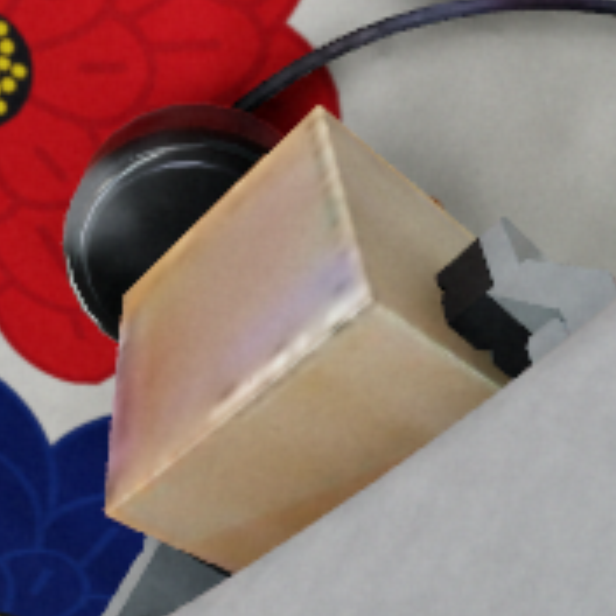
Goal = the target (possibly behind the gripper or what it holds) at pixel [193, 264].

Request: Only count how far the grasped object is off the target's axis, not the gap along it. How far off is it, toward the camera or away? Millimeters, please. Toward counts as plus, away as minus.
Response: +1.4 mm
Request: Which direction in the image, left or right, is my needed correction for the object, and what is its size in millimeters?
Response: Left, 27.4 mm
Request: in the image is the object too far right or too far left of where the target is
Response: too far right
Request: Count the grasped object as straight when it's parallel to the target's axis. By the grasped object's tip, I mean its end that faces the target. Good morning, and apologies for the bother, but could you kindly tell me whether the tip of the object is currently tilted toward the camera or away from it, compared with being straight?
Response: Toward
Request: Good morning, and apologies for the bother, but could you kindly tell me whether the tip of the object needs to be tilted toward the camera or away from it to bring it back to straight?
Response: Away
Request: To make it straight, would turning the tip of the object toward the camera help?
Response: No
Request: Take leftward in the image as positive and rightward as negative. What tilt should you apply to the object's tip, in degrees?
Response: -2°
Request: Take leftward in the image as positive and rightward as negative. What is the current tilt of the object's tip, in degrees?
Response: 2°
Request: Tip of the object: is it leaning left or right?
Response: Left.
